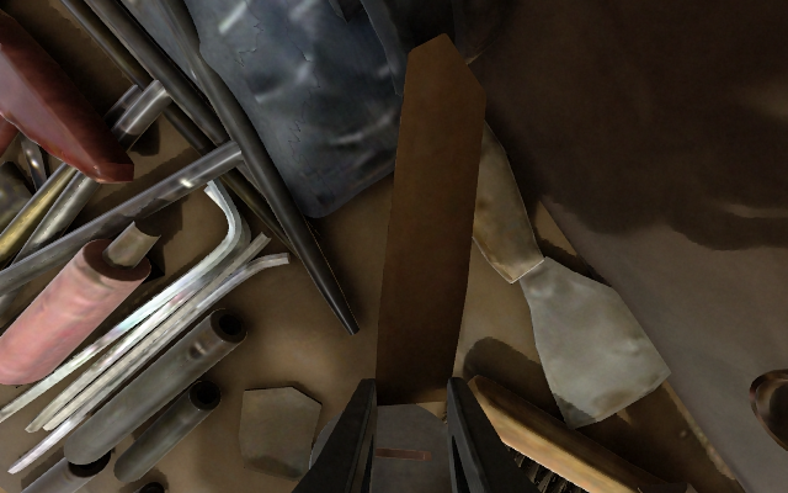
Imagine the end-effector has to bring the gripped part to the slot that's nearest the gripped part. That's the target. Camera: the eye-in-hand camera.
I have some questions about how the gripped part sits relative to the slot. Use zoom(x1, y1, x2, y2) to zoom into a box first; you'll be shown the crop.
zoom(190, 83, 600, 493)
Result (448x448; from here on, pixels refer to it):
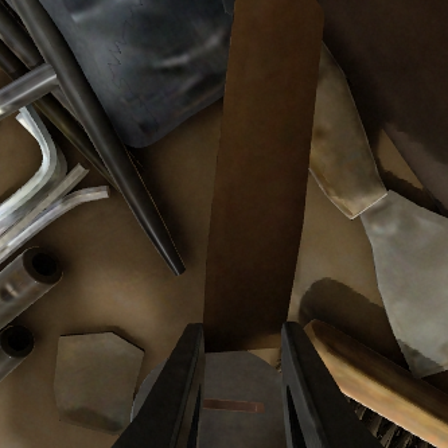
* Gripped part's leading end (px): (241, 349)
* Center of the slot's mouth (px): (217, 404)
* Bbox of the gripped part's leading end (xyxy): [201, 345, 281, 354]
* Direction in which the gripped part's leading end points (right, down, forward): [-0.04, 0.88, 0.47]
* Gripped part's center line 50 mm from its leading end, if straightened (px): (255, 193)
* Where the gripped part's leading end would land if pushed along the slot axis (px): (236, 414)
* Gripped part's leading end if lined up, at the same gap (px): (221, 341)

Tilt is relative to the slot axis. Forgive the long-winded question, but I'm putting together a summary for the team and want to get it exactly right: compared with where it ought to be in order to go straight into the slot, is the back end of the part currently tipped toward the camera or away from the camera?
Toward

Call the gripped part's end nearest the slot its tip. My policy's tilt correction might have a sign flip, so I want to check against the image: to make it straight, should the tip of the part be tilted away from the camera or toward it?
The tip should be tilted toward the camera.

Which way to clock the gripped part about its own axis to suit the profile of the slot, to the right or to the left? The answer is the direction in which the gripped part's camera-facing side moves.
Left

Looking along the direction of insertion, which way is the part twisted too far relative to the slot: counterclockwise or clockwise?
counterclockwise

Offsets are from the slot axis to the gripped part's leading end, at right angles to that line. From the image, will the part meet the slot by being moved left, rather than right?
Yes

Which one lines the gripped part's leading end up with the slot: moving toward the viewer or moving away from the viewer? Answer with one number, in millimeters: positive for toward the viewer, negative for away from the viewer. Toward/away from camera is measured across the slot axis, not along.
-2.6

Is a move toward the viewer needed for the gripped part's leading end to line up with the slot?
No

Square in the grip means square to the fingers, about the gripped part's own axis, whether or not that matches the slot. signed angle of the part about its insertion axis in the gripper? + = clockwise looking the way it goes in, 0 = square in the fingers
-6°

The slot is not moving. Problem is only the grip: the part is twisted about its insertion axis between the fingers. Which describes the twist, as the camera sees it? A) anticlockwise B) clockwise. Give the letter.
A
